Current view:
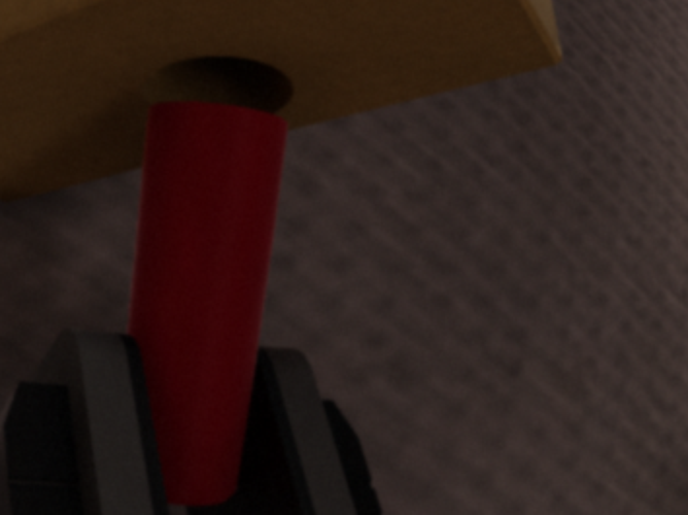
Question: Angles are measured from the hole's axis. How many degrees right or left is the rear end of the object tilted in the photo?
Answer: 6° left.

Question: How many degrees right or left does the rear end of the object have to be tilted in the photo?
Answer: 6° right.

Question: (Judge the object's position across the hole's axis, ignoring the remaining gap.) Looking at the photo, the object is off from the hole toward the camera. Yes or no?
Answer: Yes

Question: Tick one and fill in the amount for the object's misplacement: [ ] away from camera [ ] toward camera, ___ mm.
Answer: Toward camera, 2.3 mm

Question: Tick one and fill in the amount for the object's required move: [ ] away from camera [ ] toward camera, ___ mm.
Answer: Away from camera, 2.3 mm

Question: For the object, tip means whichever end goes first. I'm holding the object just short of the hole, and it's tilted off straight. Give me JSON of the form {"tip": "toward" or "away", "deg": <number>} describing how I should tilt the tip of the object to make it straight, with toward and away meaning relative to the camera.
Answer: {"tip": "away", "deg": 15}

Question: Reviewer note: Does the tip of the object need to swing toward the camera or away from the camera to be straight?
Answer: The tip needs to swing 15° away from the camera.
